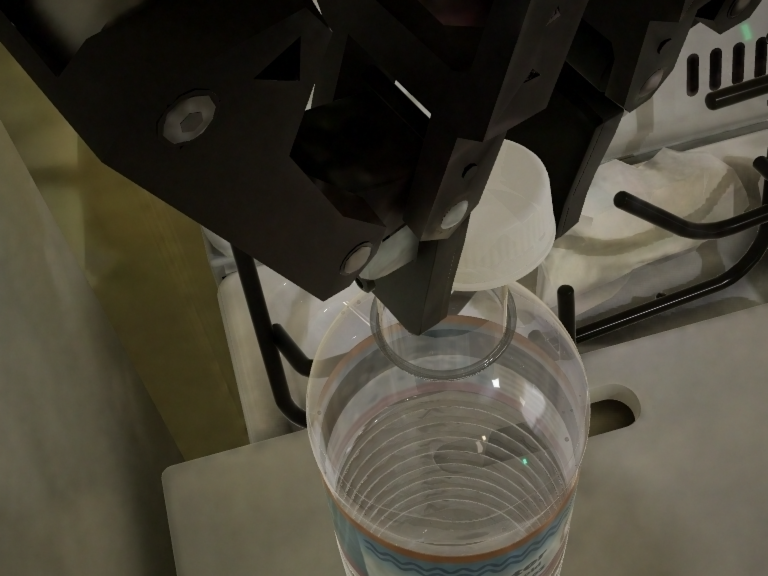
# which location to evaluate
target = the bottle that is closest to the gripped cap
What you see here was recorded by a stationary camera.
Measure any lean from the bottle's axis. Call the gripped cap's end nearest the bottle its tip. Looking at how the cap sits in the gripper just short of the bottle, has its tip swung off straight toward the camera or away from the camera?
Its tip has swung 9° toward the camera.

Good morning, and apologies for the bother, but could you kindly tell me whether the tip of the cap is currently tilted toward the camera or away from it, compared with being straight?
Toward

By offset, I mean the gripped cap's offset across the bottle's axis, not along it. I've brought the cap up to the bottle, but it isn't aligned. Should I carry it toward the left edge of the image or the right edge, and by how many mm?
The left edge, 6 mm

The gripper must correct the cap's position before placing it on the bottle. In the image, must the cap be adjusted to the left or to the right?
To the left

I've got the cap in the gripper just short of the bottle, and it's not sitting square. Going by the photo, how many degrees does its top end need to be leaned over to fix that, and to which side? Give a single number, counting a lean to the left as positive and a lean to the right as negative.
-7°

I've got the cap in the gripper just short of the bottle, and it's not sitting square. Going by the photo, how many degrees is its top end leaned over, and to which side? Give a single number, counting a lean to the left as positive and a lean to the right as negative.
7°

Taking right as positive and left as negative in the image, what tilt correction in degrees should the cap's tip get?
-7°

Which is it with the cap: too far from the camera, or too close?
Too far from the camera, 6 mm.

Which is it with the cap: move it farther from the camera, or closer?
Move it closer to the camera, 6 mm.

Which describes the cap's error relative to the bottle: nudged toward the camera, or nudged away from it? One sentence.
It's nudged away from the camera.
